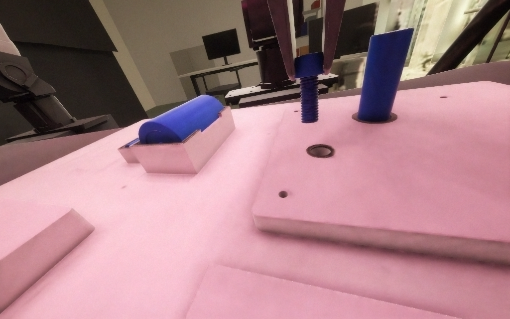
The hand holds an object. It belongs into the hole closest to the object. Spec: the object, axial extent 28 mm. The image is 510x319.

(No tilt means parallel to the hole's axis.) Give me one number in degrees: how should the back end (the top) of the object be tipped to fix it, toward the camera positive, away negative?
+8°

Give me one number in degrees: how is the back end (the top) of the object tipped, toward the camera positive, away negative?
-8°

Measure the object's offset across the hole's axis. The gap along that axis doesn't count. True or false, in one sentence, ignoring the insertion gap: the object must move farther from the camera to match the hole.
False, it must not move farther from the camera.

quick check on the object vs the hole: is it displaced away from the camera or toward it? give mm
away from the camera, 10 mm

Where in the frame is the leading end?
(309, 121)

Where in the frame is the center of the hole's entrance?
(320, 150)

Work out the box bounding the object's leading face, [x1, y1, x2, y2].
[301, 119, 318, 123]

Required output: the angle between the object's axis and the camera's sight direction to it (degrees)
77°

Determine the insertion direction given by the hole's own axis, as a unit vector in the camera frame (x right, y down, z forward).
[0.18, 0.83, 0.54]

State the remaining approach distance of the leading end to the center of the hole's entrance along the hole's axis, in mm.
11 mm

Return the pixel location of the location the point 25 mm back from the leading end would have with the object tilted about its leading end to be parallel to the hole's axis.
(309, 63)

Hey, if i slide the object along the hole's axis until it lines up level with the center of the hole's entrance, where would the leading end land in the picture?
(309, 141)

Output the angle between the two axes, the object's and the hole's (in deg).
8°
